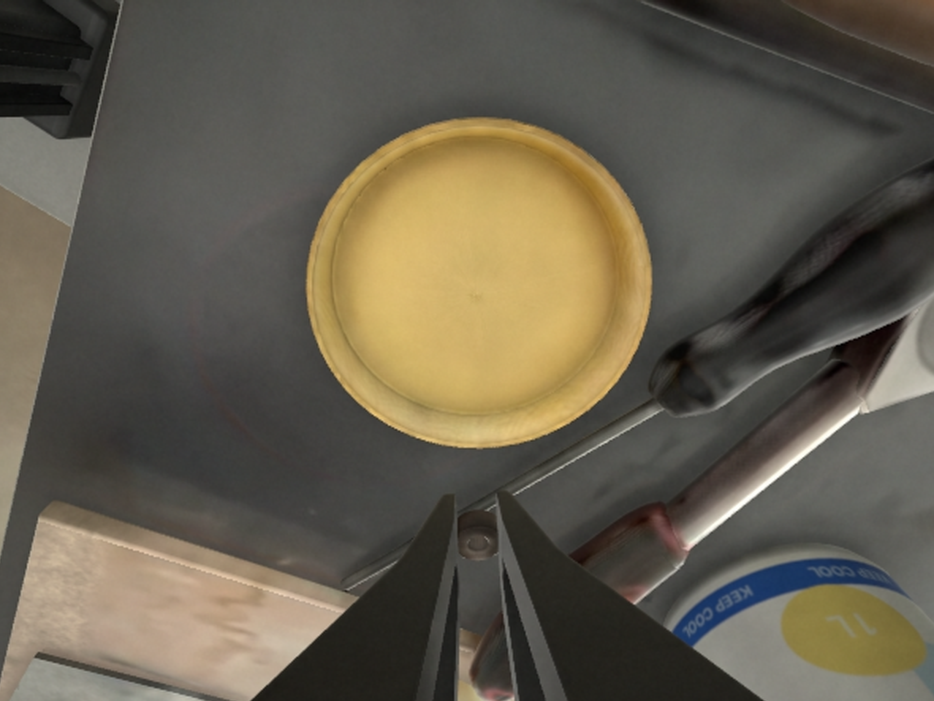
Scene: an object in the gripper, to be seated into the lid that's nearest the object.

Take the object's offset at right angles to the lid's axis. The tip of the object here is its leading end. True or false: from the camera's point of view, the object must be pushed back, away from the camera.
False

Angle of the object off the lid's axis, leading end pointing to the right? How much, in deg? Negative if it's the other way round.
0

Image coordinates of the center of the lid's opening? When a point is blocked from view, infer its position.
(482, 311)

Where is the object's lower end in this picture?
(477, 525)

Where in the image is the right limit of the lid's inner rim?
(646, 299)

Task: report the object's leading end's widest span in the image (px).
48

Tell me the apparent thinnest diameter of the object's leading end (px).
34

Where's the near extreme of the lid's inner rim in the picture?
(470, 125)

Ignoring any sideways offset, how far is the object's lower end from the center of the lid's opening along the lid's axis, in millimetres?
37.8 mm

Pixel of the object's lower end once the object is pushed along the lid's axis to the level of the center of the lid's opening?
(472, 434)

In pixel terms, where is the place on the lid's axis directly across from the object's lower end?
(490, 379)
